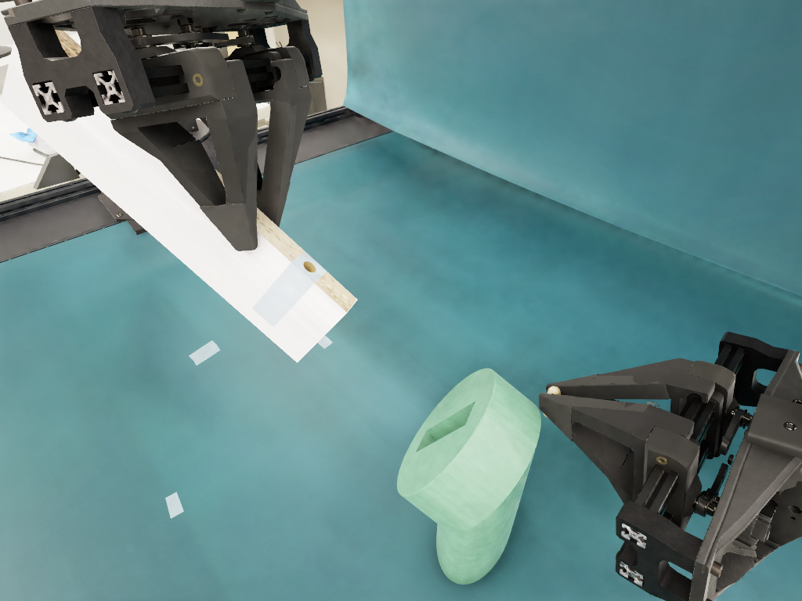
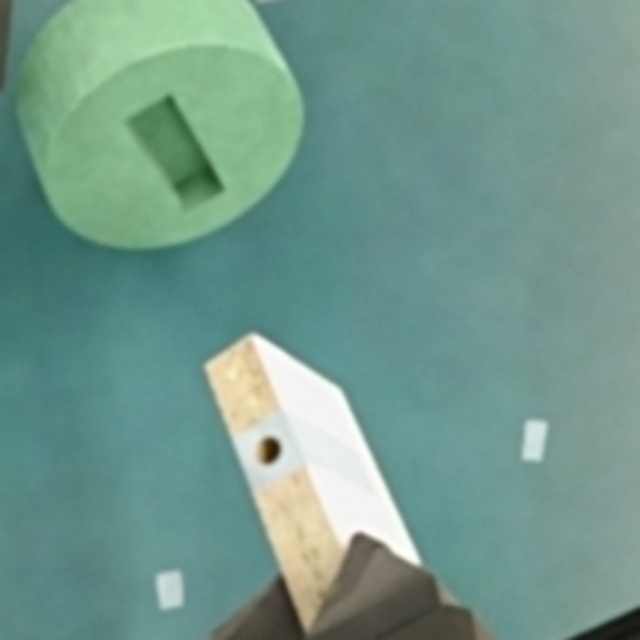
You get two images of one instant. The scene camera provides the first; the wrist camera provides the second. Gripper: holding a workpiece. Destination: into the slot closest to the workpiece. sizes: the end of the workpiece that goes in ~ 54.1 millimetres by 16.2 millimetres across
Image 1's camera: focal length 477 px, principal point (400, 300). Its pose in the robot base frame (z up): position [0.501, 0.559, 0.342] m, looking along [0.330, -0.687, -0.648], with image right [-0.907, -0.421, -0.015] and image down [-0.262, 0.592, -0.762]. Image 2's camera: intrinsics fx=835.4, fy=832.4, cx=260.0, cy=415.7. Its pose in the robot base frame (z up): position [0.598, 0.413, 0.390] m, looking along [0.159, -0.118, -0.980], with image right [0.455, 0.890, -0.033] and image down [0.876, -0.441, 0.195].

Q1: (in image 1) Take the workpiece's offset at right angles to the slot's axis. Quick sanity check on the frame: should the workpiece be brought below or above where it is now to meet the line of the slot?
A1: Below
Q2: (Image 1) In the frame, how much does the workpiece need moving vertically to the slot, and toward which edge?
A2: 1.1 mm, toward the bottom edge
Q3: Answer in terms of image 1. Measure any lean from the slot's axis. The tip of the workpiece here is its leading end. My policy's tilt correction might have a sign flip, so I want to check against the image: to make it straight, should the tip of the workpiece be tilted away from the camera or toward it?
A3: The tip should be tilted toward the camera.
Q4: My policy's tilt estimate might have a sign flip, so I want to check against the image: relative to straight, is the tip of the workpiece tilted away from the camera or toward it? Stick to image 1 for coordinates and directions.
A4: The tip is tilted away from the camera.
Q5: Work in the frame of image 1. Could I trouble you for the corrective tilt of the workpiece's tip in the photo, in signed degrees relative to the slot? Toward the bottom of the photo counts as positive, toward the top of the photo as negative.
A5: -3°
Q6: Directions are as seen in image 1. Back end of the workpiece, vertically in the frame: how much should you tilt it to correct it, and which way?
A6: 3°, down
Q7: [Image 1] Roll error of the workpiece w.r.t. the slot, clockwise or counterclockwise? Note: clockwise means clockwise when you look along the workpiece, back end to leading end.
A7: Counterclockwise
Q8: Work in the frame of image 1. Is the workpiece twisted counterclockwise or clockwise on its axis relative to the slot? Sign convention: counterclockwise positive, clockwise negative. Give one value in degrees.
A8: +14
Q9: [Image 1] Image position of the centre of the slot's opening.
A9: (444, 428)
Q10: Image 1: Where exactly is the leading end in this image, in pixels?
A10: (326, 332)
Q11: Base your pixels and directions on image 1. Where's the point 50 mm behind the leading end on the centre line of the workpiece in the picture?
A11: (262, 274)
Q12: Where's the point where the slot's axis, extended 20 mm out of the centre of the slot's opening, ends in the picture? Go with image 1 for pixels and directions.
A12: (418, 407)
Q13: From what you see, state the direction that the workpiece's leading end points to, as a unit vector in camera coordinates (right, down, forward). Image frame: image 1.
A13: [0.73, 0.68, 0.11]
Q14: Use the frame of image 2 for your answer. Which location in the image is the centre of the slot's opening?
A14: (178, 158)
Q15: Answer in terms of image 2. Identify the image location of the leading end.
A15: (277, 379)
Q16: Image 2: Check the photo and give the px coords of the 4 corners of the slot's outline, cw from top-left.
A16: (120, 120), (170, 92), (227, 190), (185, 213)
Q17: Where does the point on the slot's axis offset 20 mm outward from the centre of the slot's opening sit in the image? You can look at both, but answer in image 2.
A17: (198, 201)
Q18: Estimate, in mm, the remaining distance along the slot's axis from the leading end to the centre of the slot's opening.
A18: 92.5 mm
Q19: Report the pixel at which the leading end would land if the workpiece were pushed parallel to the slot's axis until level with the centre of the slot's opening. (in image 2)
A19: (176, 156)
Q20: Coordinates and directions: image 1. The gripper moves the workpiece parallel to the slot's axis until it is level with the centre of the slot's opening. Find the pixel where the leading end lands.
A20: (445, 426)
